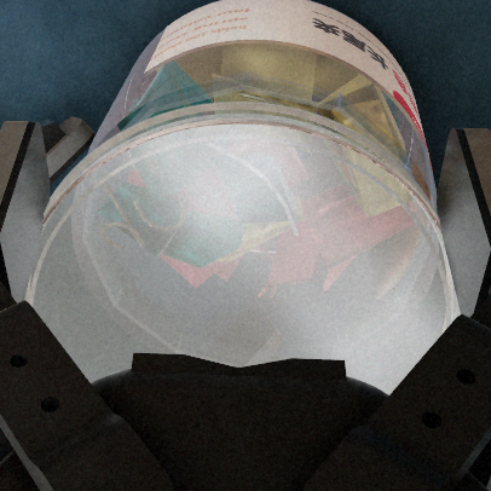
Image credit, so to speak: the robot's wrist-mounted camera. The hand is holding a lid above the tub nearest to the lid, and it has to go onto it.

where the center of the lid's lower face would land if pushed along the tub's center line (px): [246, 230]
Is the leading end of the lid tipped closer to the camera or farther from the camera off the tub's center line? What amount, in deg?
10 deg farther
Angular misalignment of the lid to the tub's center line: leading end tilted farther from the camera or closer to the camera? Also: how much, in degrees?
10 deg farther
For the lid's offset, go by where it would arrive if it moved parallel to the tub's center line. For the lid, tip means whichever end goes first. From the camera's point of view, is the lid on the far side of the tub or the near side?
The near side
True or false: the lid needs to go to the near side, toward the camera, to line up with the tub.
False
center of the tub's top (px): [250, 242]
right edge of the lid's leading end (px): [449, 328]
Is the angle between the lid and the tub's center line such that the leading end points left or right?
left
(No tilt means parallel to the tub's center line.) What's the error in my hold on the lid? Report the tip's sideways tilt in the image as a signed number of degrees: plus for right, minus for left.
-5°
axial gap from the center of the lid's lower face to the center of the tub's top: 0.0312 m
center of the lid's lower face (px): [235, 306]
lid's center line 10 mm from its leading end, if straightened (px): [231, 334]
